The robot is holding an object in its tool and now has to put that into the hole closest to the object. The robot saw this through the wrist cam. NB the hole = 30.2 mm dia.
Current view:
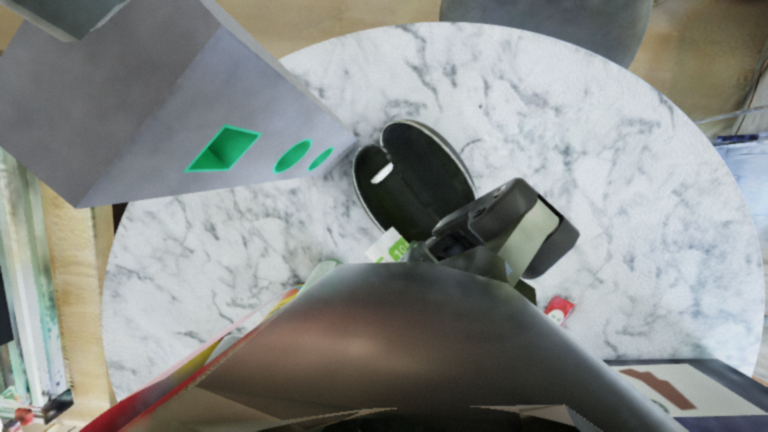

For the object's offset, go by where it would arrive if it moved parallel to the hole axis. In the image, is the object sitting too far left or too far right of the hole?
Right
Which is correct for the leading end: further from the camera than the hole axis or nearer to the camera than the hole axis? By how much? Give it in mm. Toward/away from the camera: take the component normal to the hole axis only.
Hard to tell from this view: probably between 2.0 mm nearer and 8.0 mm further. A closer look or another angle would help.
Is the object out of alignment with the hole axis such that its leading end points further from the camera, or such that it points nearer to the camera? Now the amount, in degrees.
Further, 13°
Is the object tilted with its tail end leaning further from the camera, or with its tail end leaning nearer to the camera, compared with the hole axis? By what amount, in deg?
Nearer, 13°
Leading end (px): (378, 239)
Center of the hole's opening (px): (293, 156)
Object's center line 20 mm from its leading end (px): (397, 259)
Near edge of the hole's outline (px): (287, 151)
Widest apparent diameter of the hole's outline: 45 px
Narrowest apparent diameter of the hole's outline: 14 px
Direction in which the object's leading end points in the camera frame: [-0.69, -0.72, 0.08]
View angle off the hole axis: 74°
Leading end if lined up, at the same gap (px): (376, 242)
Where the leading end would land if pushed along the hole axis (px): (297, 154)
